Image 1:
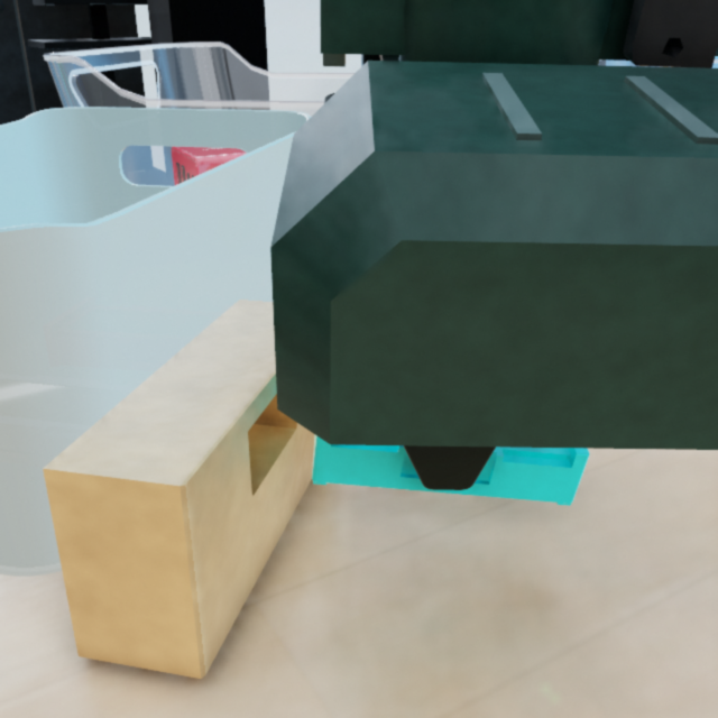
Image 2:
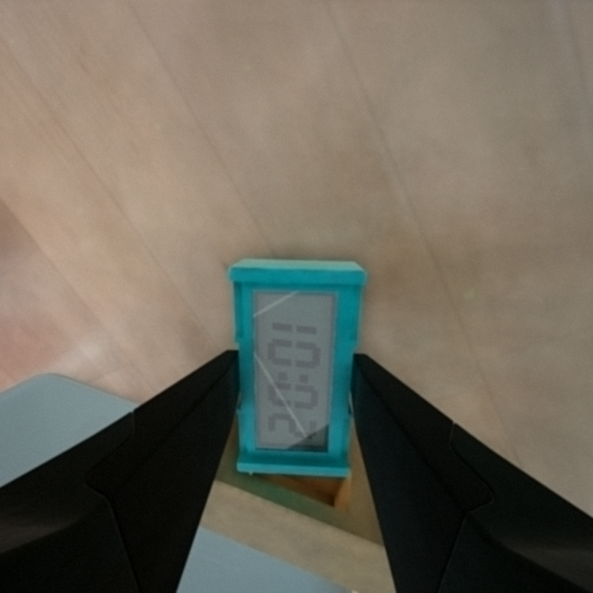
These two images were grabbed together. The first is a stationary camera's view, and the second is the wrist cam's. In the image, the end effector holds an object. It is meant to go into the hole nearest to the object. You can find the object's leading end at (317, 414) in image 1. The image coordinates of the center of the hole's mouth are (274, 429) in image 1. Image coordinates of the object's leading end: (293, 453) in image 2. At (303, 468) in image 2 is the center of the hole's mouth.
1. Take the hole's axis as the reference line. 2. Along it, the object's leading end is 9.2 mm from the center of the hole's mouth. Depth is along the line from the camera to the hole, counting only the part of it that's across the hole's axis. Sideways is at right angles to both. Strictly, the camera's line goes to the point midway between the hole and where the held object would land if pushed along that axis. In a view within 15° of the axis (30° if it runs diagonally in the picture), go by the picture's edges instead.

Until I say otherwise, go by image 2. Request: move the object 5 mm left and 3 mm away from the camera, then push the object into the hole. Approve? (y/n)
No. That move goes the wrong way. Tilt the object's tail end 15 degrees right and 5 degrees towards the camera, pivoting on its leading end. Twist it 9 degrees clockwise, as seen from its tail end. Move the object 5 mm right and 3 mm away from the camera. Then push it straight in.
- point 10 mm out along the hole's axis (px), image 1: (314, 433)
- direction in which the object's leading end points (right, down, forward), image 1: [-0.99, -0.10, -0.07]
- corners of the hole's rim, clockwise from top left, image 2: (264, 431), (351, 464), (350, 513), (248, 473)
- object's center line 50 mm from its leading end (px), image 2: (297, 307)
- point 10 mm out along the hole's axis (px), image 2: (310, 450)
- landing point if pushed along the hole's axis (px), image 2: (287, 470)
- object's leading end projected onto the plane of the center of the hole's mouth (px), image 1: (281, 410)
